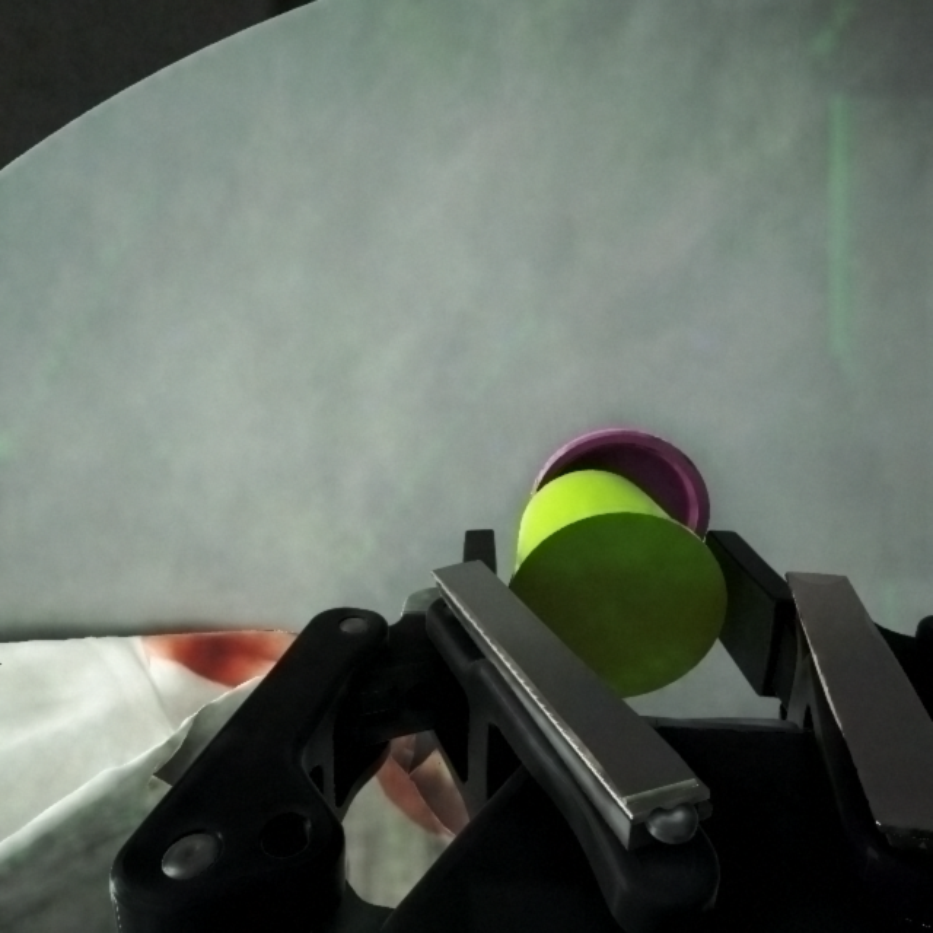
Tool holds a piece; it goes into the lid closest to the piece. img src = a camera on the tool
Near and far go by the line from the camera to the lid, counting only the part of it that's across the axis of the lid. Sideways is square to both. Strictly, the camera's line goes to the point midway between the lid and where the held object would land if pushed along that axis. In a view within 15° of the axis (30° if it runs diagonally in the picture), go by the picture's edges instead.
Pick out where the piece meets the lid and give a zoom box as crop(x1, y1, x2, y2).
crop(410, 340, 740, 670)
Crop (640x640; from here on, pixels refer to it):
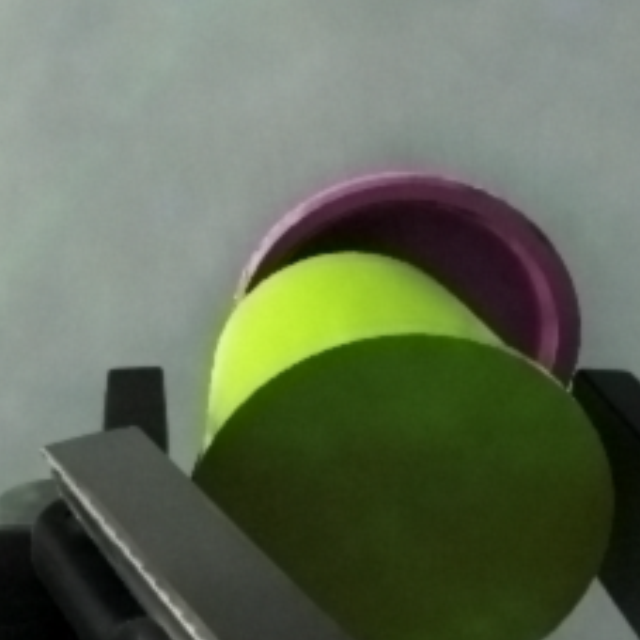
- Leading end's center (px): x=342, y=365
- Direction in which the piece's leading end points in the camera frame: [0.00, -0.28, 0.96]
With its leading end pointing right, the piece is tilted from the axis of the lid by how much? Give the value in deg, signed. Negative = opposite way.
-2
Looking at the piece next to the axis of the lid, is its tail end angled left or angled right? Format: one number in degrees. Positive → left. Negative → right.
-2
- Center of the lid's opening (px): x=404, y=338
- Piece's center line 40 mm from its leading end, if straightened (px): x=375, y=459
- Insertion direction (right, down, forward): [0.08, -0.18, 0.98]
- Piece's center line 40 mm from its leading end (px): x=403, y=491
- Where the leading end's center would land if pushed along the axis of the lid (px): x=340, y=359
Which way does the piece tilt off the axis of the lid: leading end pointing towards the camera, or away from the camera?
Towards
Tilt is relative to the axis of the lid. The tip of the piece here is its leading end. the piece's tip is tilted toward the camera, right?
yes
